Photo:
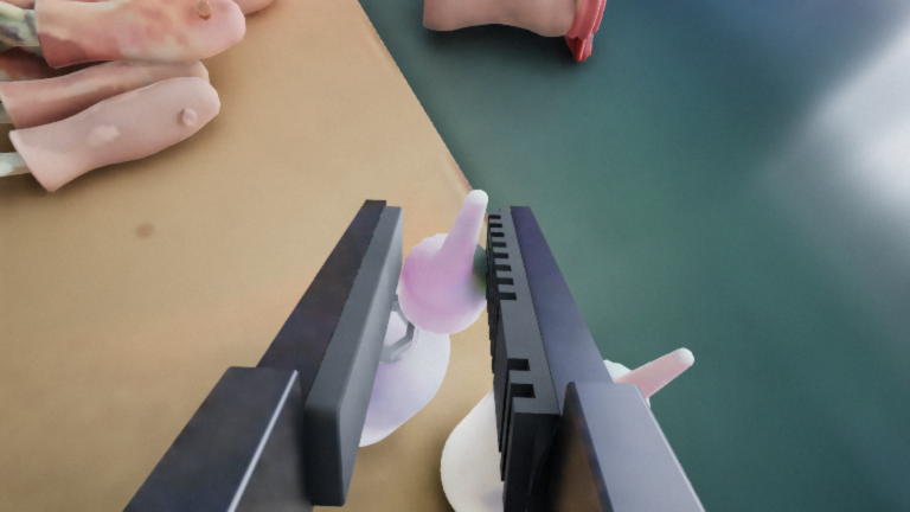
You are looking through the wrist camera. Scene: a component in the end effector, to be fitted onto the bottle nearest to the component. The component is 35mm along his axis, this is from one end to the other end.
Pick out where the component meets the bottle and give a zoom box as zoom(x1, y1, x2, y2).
zoom(310, 150, 600, 440)
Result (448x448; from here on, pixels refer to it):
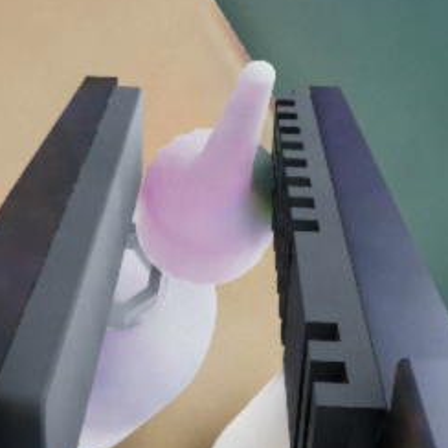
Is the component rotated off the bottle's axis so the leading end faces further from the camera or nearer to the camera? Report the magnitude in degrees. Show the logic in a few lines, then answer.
If it were straight, the component would be seen about 23° from end-on
It's seen about 24° from end-on
Its back end leans 24 - 23 = 1° further from the camera, so its leading end points nearer to the camera
Answer: 1° nearer
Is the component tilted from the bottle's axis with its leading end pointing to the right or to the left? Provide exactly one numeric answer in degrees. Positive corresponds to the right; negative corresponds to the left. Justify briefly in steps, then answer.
Leading end at (201, 223)
30 mm back along its center line: (245, 98)
If it were straight, that would be at (241, 102)
The difference has a component of 3.0 px to the right
At about 10.98 px/mm, that's 3.0 / 10.98 = 0.3 mm
Its back end leans asin(0.3 / 30) = 1° that way, so its leading end points to the left
Answer: -1
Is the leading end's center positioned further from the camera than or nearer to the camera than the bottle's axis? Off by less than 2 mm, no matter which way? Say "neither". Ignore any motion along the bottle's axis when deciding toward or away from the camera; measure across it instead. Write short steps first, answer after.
Leading end at (201, 223), bottle at (113, 264)
Gap along the axis ≈ 4.1 mm
Pushed straight on, it lands at (197, 235)
Its miss has a component of 46.1 px further from the camera
Scale that way ≈ 7.59 px/mm
Offset = 46.1 / 7.59 = 6.1 mm
Answer: further
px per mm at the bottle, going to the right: 8.2
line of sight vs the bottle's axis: 19°
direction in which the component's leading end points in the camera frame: [-0.16, 0.44, 0.88]
